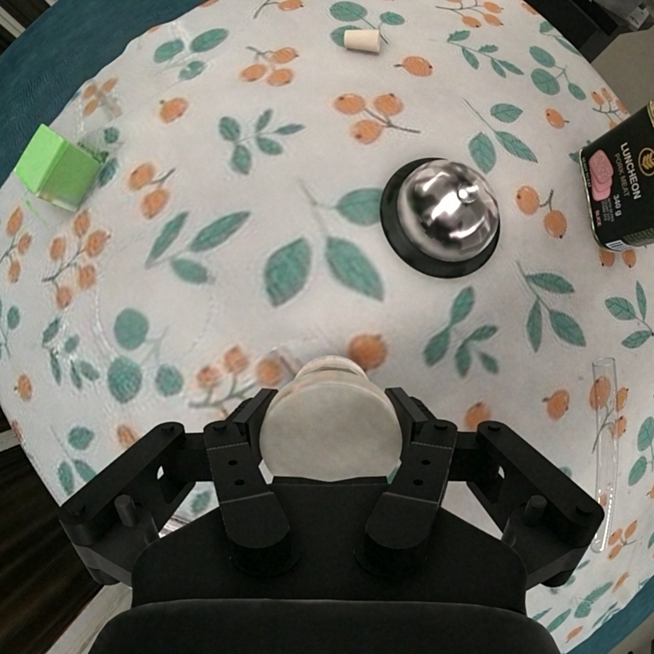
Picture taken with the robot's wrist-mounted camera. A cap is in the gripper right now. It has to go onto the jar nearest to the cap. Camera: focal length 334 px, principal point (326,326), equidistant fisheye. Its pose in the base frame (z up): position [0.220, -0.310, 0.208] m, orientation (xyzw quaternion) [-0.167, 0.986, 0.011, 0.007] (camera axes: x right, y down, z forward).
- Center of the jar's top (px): (331,415)
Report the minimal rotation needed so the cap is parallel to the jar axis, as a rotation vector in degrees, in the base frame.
[10, 3, 0]
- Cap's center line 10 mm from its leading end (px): (330,445)
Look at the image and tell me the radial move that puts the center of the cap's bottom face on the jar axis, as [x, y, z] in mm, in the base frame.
[0.1, 0.2, 0.0]
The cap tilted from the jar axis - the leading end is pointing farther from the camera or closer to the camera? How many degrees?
11 degrees closer
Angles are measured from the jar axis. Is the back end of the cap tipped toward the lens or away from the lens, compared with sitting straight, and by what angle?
Away from the lens, 11°
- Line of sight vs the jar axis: 16 degrees
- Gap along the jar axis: 27.1 mm
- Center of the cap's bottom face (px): (330,432)
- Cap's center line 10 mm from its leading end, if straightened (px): (330,441)
